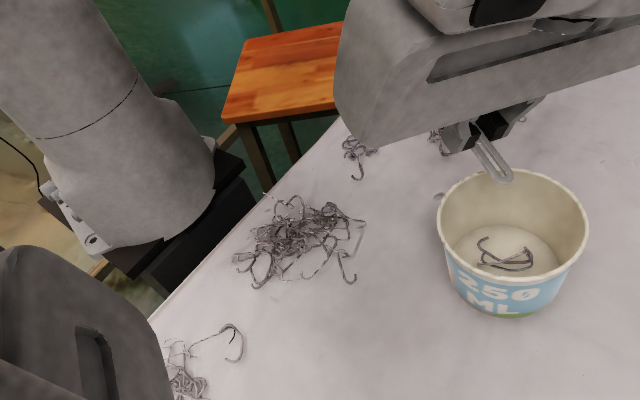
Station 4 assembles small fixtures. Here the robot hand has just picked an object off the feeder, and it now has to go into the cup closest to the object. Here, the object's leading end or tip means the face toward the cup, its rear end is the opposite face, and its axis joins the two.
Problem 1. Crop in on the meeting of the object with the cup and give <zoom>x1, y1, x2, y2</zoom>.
<zoom>340, 80, 640, 380</zoom>
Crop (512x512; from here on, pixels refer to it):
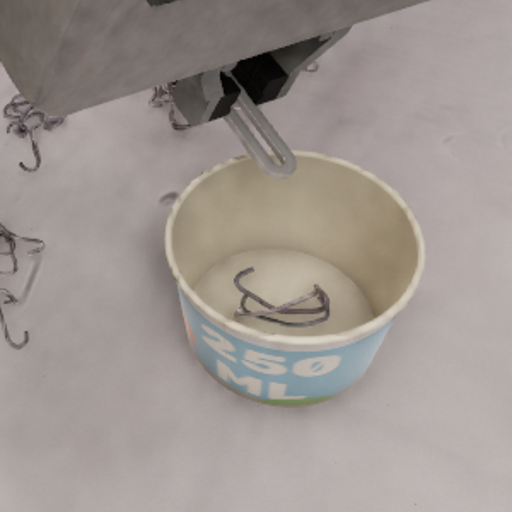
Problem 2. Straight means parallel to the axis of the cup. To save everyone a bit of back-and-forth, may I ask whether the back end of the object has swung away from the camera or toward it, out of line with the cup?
Toward
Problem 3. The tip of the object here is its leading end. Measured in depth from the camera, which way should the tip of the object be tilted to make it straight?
Toward the camera
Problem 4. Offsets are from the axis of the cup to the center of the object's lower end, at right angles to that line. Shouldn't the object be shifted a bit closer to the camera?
Yes
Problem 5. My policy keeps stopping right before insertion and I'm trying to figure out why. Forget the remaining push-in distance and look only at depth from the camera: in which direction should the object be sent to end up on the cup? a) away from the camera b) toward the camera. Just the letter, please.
b
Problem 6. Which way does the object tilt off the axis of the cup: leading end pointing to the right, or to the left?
Left
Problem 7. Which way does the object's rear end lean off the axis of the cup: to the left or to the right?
Right
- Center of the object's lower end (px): (240, 118)
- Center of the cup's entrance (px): (288, 236)
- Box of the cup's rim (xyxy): [172, 153, 418, 334]
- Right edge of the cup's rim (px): (418, 247)
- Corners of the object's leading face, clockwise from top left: (185, 68), (214, 58), (300, 172), (269, 184)
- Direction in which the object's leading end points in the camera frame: [-0.06, 0.51, 0.86]
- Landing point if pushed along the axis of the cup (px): (237, 188)
